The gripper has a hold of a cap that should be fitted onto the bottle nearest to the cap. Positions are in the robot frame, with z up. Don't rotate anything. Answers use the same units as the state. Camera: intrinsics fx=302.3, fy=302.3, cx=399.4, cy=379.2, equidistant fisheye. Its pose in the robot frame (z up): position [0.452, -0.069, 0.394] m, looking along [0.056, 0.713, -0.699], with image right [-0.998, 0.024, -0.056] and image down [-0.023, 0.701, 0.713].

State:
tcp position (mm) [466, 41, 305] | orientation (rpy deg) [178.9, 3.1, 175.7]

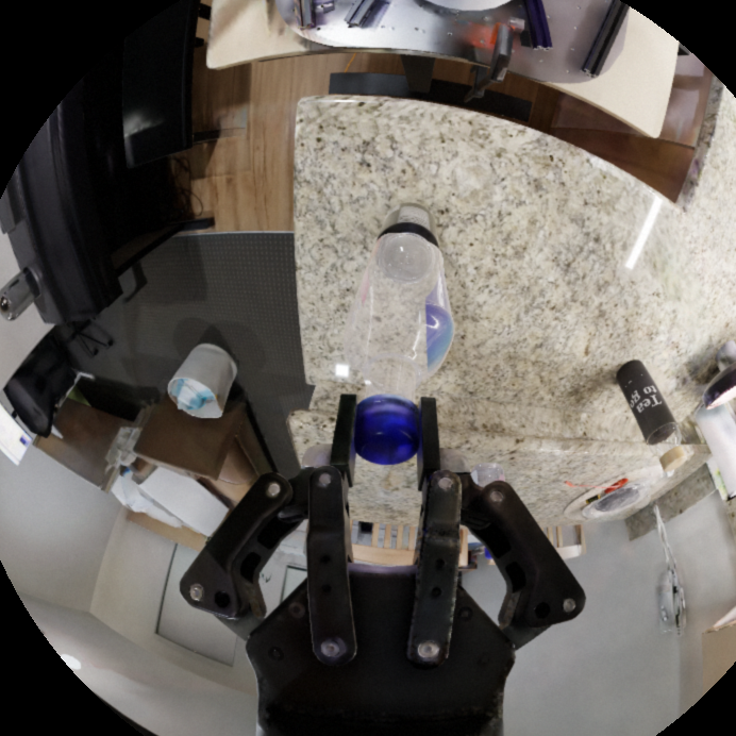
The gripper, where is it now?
[466, 41, 305]
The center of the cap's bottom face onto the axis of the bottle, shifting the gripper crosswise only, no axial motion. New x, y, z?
[466, 43, 305]
